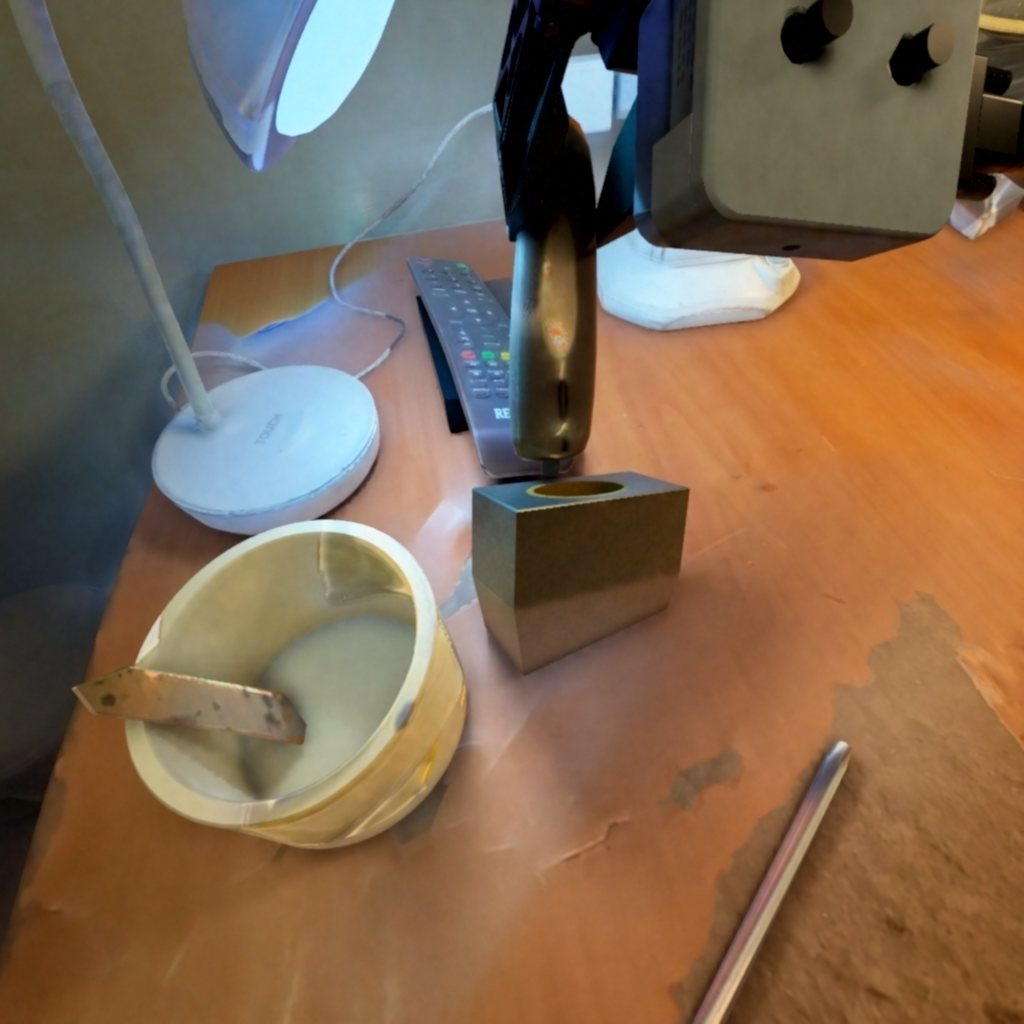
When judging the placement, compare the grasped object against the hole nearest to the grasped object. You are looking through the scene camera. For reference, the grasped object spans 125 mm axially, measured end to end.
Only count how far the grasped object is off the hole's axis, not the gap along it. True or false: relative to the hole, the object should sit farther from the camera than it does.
False

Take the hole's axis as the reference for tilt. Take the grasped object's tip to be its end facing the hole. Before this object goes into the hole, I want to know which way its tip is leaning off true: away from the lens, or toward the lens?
Away from the lens

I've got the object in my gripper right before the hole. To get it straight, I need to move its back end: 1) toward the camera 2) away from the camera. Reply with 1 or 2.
2

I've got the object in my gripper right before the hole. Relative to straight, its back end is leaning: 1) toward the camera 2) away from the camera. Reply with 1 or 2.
1

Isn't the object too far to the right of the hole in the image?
No

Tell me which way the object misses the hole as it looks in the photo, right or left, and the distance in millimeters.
Left, 11.6 millimeters
